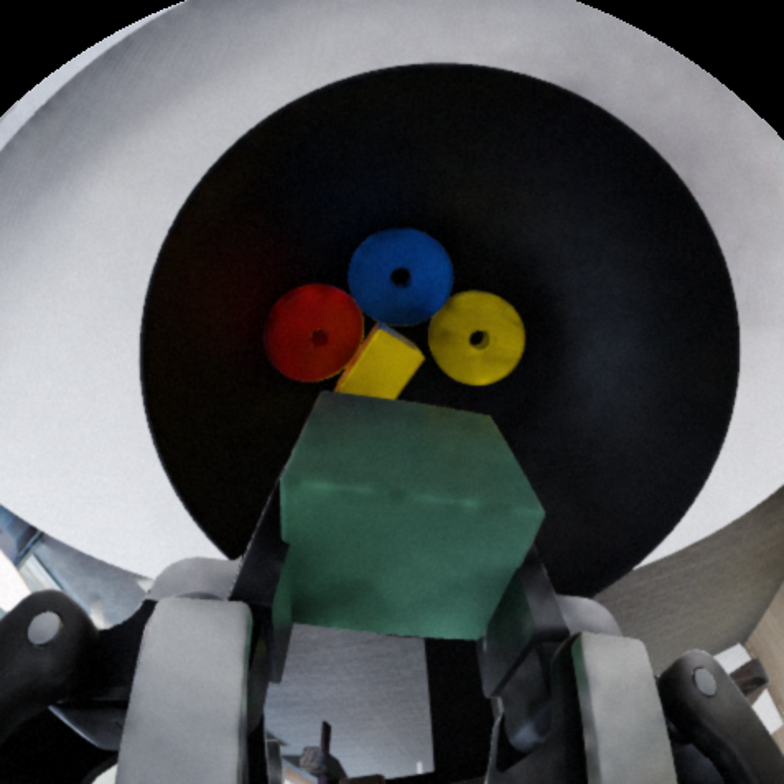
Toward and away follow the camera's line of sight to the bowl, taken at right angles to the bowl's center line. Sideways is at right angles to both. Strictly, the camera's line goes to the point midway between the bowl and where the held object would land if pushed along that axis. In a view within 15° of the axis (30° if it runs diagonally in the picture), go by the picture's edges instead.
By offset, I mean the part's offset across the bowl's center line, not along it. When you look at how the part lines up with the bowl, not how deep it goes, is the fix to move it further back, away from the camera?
No

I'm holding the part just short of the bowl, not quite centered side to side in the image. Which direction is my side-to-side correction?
Rightward.

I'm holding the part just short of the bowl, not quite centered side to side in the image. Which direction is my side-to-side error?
Leftward.

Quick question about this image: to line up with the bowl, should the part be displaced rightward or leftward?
It should be displaced rightward.
